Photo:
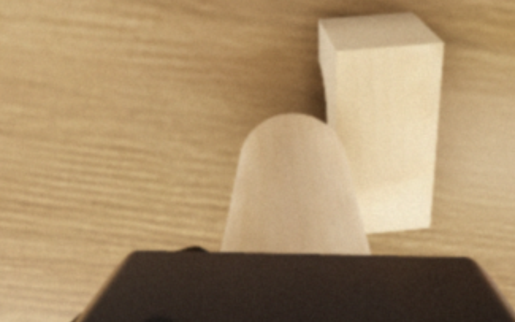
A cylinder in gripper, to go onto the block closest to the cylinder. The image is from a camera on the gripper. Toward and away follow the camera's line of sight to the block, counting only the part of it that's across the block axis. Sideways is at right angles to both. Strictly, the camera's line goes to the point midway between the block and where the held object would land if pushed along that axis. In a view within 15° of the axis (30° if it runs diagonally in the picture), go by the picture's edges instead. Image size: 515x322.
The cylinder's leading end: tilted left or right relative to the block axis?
right
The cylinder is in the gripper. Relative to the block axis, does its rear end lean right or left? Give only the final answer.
left
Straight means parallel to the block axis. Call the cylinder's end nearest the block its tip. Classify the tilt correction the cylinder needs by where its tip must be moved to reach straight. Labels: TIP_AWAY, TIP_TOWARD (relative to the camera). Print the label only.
TIP_TOWARD
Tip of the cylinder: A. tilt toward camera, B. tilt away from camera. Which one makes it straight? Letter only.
A
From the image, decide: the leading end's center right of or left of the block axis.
left
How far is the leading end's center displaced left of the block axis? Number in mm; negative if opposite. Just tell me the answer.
26.7
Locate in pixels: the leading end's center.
x=292, y=163
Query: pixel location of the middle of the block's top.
x=387, y=146
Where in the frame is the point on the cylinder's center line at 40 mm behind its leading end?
x=294, y=231
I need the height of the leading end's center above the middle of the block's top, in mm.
5.5 mm
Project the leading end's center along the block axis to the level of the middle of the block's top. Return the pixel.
x=290, y=153
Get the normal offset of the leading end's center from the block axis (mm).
28.3 mm
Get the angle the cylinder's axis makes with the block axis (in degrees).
11 degrees
